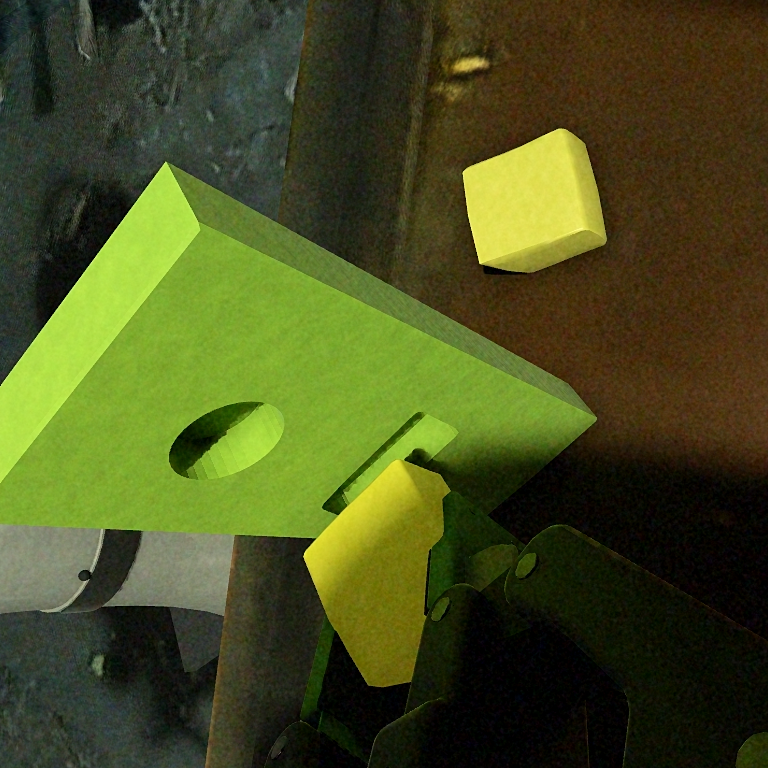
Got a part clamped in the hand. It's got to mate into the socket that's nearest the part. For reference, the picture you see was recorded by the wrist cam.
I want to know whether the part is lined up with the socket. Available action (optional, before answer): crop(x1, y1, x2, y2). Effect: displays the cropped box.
crop(200, 290, 550, 640)
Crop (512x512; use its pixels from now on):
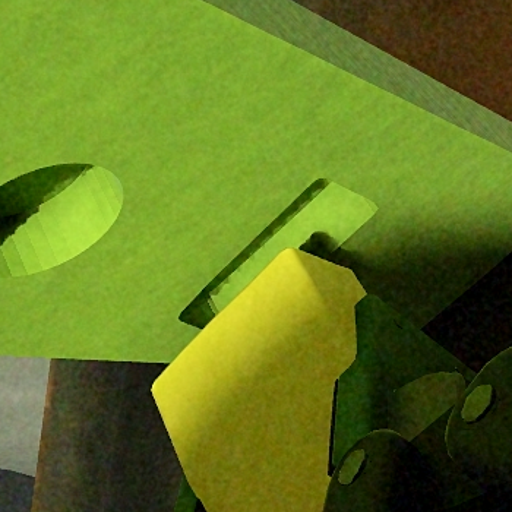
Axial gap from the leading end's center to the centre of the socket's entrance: 8.5 mm
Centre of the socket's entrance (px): (274, 265)
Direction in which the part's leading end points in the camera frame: [-0.45, -0.68, 0.58]
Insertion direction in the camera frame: [-0.46, -0.72, 0.53]
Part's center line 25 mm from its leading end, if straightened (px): (320, 467)
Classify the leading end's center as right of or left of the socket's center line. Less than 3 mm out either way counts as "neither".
Left
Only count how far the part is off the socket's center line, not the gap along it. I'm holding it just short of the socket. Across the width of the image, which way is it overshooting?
To the left.
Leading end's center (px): (245, 329)
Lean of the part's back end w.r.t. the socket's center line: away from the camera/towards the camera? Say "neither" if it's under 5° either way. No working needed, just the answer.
neither
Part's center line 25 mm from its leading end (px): (319, 463)
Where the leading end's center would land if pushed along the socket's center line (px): (222, 287)
